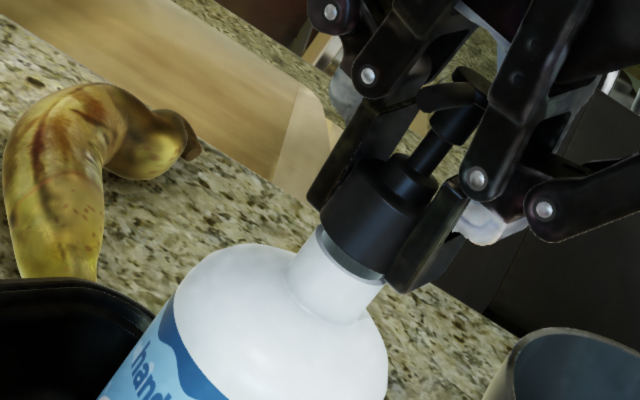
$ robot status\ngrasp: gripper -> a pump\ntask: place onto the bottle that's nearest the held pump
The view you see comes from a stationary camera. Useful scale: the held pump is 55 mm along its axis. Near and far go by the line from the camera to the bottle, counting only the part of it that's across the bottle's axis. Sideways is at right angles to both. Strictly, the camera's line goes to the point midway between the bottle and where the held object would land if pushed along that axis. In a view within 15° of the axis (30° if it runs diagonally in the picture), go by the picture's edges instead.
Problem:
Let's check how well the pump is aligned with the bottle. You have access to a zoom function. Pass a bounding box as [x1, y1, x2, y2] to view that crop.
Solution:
[200, 10, 550, 360]
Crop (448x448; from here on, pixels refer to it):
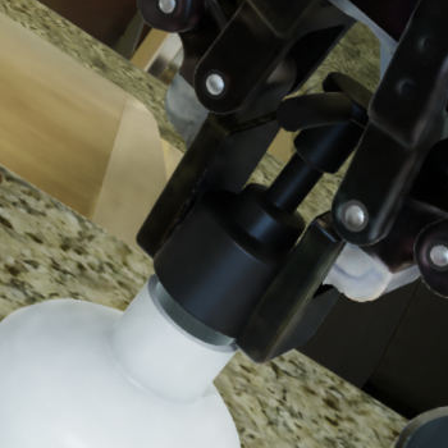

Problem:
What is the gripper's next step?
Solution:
Tilt the pump's top 4° toward the viewer, pivoting on its leading end. Move the pump 2.7 mm toward the viewer. Then push it straight on.

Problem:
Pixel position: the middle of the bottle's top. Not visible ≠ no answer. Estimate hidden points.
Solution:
[195, 311]

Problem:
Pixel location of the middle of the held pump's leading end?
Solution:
[205, 296]

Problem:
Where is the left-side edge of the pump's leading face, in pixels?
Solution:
[153, 256]

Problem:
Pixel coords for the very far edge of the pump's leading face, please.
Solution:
[220, 277]

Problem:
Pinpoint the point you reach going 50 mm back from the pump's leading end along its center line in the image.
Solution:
[347, 114]

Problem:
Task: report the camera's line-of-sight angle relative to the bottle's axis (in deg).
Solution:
63°

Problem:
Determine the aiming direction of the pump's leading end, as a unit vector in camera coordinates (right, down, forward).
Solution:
[-0.56, 0.74, 0.37]

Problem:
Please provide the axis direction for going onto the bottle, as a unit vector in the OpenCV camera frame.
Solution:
[-0.54, 0.72, 0.44]

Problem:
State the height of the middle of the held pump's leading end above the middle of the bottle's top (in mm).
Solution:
2.9 mm

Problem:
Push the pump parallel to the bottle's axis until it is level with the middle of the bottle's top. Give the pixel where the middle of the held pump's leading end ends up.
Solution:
[198, 306]
